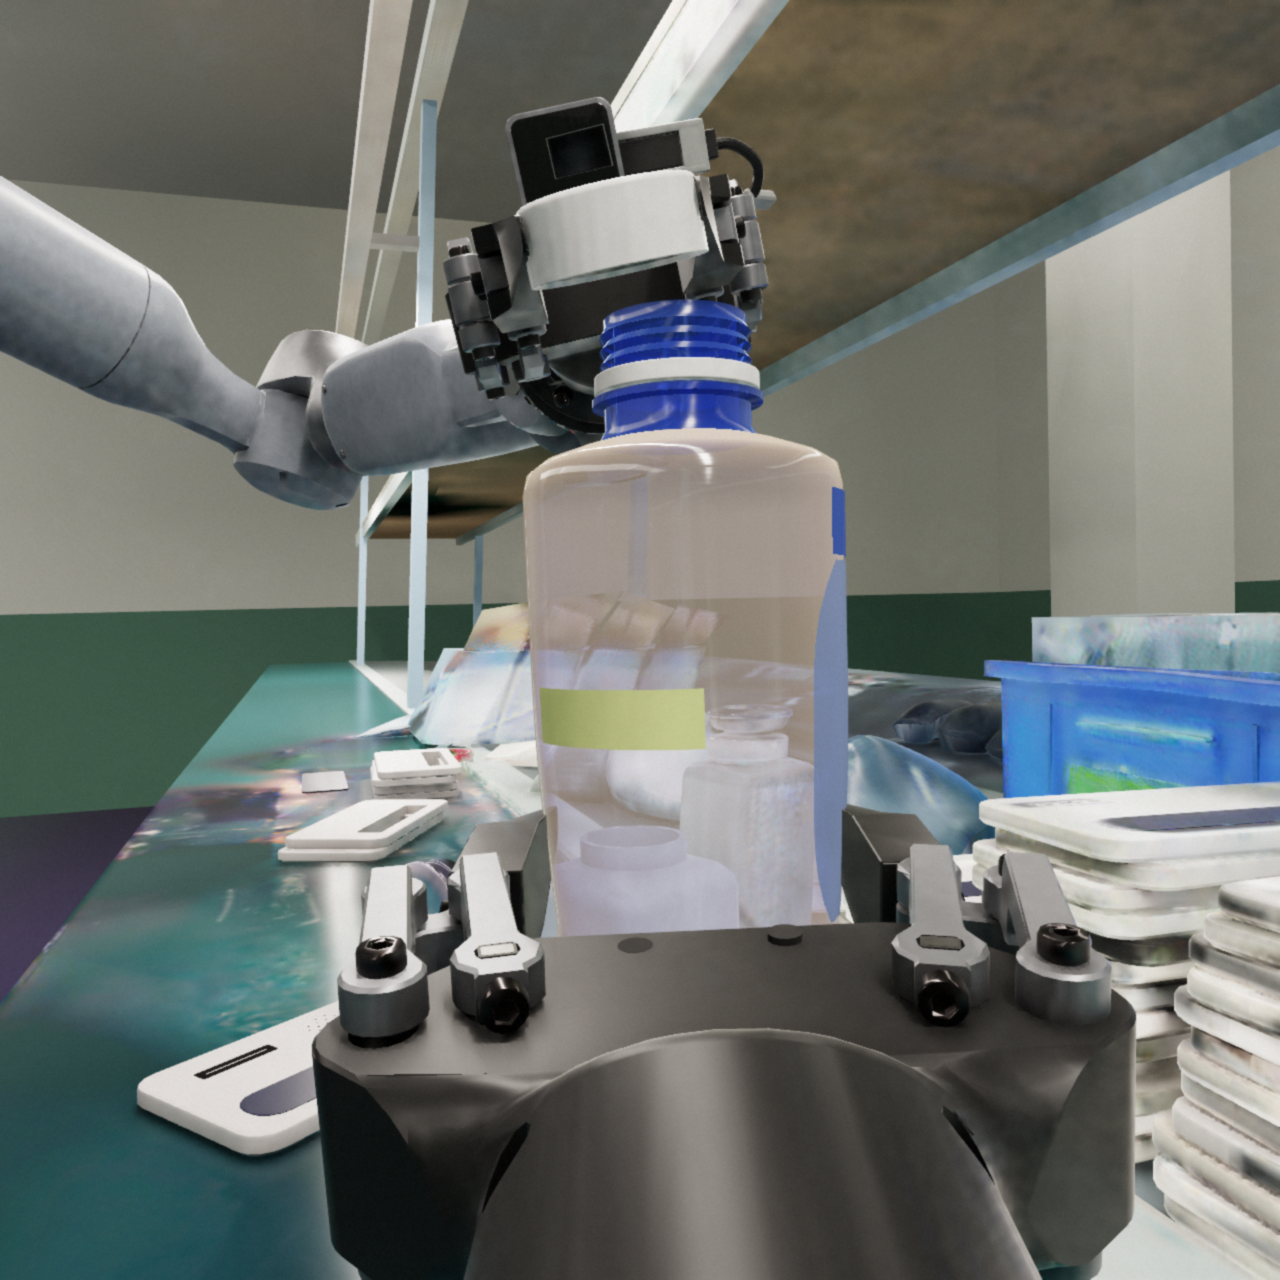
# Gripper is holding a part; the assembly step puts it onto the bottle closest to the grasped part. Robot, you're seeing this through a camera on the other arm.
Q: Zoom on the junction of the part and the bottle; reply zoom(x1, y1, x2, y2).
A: zoom(330, 0, 830, 500)
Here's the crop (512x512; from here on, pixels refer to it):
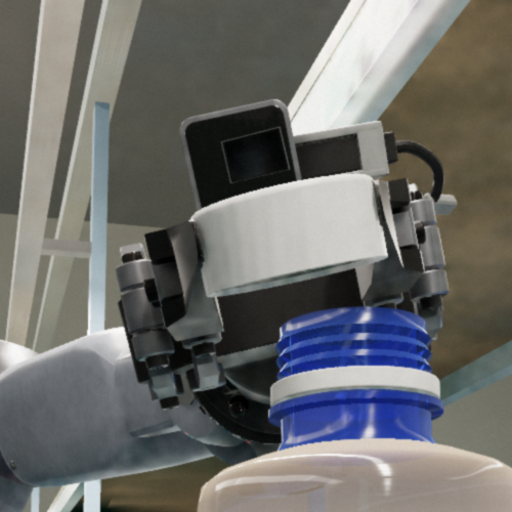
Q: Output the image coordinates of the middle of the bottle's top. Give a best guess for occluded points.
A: (352, 328)
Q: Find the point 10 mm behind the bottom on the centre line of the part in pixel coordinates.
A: (286, 224)
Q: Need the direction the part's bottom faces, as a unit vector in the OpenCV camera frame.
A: [0.20, 0.94, 0.29]
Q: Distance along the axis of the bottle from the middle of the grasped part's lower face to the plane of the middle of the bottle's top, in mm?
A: 8.5 mm
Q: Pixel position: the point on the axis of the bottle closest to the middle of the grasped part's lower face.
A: (351, 286)
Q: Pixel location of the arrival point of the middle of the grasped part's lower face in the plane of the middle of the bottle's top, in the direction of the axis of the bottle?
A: (298, 320)
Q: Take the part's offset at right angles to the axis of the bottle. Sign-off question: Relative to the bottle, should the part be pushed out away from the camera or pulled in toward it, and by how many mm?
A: Out away from the camera, 6.6 mm
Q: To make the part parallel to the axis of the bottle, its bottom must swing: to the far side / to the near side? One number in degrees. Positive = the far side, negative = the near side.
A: -15.6
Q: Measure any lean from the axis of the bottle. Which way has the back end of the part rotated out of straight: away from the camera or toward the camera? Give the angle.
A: Toward the camera, 15.6°
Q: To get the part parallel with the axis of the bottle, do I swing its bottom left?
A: yes
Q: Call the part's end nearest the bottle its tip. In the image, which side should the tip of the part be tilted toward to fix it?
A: Left
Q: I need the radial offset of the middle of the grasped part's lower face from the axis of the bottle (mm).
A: 12.9
